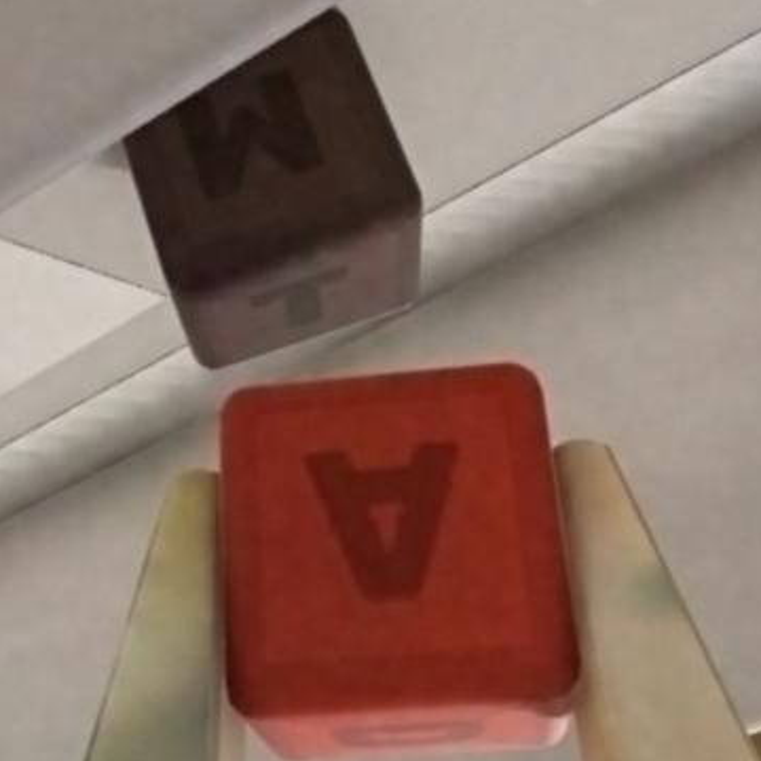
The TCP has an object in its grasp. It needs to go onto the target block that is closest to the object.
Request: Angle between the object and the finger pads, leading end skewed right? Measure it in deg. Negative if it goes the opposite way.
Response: 0.0
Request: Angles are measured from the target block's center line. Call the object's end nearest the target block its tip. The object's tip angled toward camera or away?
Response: away
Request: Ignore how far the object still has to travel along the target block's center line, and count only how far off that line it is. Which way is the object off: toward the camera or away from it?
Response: Toward the camera, 17.0 mm.
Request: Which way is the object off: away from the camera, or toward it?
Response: toward
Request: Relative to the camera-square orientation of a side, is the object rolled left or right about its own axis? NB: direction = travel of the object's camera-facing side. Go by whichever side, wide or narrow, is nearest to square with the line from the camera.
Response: left
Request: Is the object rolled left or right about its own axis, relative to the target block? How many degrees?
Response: left, 3.0°
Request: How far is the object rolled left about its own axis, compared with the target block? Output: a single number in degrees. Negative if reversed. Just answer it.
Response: 3.0
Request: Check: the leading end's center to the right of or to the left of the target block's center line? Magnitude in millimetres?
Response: right, 3.8 mm
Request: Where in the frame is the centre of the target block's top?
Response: (308, 300)
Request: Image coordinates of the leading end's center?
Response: (385, 422)
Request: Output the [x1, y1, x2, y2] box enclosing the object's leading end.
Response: [220, 351, 532, 479]
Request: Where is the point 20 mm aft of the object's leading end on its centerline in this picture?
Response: (400, 595)
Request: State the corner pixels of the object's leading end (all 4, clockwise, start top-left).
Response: (220, 380), (532, 351), (527, 458), (265, 479)
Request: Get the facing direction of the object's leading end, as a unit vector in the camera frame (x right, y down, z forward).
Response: [-0.04, -0.87, 0.49]
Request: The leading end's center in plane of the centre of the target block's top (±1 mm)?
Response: no
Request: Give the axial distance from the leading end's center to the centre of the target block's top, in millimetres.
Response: 24.6 mm
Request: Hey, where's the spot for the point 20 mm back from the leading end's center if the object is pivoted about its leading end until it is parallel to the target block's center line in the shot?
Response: (448, 588)
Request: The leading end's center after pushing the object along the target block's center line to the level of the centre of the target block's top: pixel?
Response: (317, 240)
